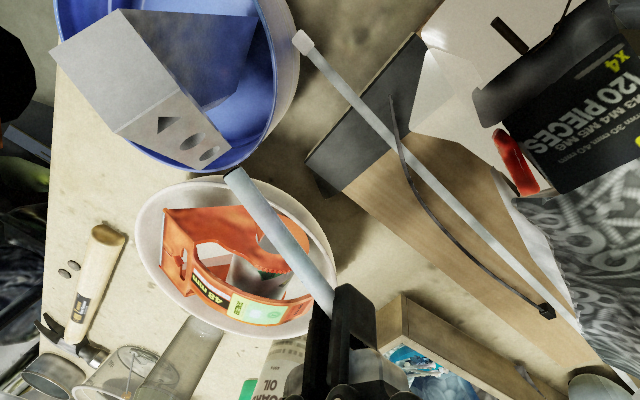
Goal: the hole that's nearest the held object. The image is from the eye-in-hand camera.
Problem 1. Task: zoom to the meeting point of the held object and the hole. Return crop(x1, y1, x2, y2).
crop(150, 100, 300, 250)
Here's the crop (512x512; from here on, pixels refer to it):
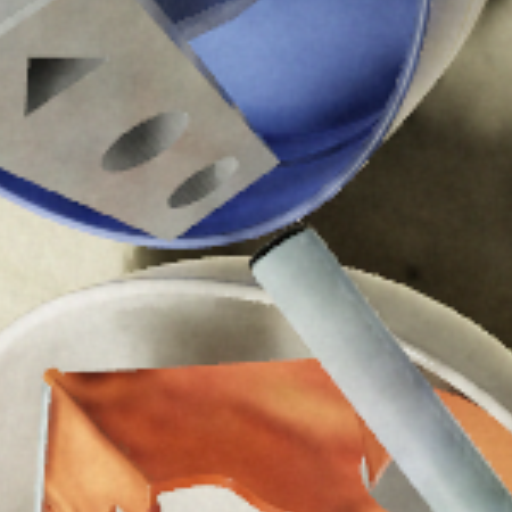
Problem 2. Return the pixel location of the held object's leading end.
(276, 242)
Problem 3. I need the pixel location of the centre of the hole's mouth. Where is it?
(145, 142)
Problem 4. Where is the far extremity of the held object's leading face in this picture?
(279, 247)
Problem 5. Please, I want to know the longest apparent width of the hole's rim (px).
101 px
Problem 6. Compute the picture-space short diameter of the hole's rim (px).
37 px
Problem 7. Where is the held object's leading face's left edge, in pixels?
(245, 263)
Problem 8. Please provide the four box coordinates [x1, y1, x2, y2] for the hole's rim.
[101, 110, 188, 172]
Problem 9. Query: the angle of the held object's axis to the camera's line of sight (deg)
81°
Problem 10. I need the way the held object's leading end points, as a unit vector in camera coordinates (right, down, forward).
[-0.58, -0.81, -0.11]
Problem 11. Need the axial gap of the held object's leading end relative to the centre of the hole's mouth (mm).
16.6 mm
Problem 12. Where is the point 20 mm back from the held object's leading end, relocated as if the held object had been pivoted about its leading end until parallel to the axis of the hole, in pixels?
(386, 382)
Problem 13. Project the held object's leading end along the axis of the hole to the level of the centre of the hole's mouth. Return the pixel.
(184, 124)
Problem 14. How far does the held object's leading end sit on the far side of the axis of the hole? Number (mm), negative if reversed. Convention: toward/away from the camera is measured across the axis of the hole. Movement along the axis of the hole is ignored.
2.0
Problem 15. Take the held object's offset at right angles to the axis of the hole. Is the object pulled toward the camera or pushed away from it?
pushed
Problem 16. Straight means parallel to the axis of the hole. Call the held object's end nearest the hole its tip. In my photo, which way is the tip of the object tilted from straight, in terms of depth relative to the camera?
Toward the camera
